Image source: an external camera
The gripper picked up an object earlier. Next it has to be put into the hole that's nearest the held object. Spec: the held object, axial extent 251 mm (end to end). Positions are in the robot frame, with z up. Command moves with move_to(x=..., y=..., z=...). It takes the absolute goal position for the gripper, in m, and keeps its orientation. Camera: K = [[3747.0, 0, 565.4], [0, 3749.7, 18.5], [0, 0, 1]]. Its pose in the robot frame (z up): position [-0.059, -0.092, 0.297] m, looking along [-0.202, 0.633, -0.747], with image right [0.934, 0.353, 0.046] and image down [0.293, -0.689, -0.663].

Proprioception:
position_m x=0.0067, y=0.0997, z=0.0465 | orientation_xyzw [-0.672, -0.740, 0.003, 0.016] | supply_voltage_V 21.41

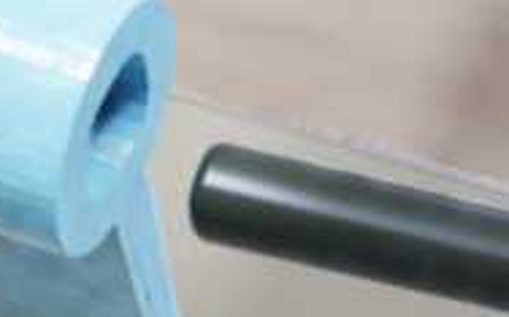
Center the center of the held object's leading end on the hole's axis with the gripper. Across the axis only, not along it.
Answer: move_to(x=0.0067, y=0.0998, z=0.0510)
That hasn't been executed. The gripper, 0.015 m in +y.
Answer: move_to(x=0.0067, y=0.1147, z=0.0465)
